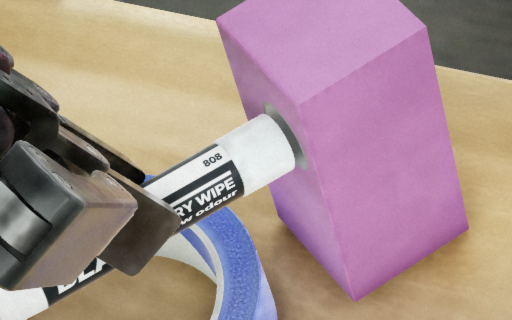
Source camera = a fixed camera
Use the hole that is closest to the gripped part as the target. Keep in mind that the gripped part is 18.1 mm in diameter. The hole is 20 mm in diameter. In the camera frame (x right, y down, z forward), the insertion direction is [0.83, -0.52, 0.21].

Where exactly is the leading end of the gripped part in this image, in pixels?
x=277, y=141
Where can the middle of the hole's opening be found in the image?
x=285, y=135
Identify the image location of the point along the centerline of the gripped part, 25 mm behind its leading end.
x=204, y=183
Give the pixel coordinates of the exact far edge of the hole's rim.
x=278, y=140
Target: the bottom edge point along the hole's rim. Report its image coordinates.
x=303, y=165
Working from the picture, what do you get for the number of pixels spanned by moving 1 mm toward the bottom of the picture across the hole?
3.5
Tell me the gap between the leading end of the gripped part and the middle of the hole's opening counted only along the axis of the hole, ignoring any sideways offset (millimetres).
3
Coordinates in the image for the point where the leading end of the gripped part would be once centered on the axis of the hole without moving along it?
x=277, y=140
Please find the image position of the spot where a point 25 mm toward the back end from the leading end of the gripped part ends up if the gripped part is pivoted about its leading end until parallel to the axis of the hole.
x=204, y=186
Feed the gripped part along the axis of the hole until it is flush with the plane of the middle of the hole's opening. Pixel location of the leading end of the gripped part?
x=285, y=136
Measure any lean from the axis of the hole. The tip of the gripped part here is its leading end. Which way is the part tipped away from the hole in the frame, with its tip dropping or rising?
dropping
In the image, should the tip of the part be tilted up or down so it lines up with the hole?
up
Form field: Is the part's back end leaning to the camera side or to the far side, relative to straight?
The back end leans 4° to the camera side.
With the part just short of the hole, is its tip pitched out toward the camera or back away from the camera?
Back away from the camera
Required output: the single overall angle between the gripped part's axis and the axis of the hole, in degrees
5
